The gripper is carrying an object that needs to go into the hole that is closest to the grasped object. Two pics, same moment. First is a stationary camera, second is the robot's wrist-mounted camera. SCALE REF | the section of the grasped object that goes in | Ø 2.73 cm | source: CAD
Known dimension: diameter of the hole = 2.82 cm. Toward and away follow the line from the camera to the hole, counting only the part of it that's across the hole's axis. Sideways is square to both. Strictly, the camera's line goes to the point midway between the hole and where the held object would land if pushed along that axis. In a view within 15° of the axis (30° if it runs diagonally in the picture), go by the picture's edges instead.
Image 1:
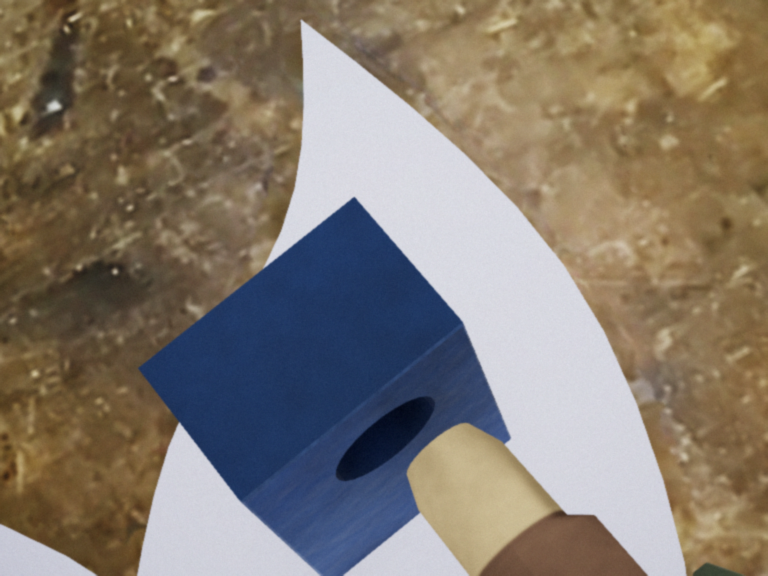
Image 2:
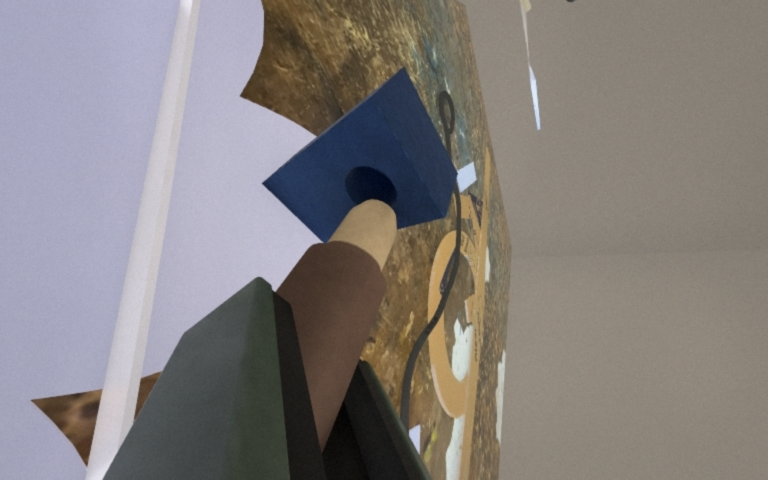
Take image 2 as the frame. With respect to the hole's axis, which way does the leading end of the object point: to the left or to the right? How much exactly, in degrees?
0 degrees
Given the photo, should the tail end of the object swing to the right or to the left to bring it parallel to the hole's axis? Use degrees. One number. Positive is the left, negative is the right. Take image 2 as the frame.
0
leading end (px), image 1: [435, 446]
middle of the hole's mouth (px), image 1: [385, 439]
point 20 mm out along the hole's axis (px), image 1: [439, 505]
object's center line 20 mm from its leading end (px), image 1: [492, 514]
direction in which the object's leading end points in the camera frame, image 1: [-0.61, -0.71, 0.35]
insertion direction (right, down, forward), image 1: [-0.60, -0.71, 0.36]
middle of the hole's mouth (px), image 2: [370, 191]
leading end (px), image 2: [379, 213]
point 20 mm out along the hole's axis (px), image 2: [353, 217]
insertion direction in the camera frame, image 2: [0.35, -0.72, 0.60]
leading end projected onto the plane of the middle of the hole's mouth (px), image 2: [386, 199]
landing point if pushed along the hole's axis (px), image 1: [407, 412]
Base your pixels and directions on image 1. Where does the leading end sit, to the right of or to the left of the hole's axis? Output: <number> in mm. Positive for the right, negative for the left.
7.6
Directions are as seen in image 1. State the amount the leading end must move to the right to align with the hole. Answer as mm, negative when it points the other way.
-7.6
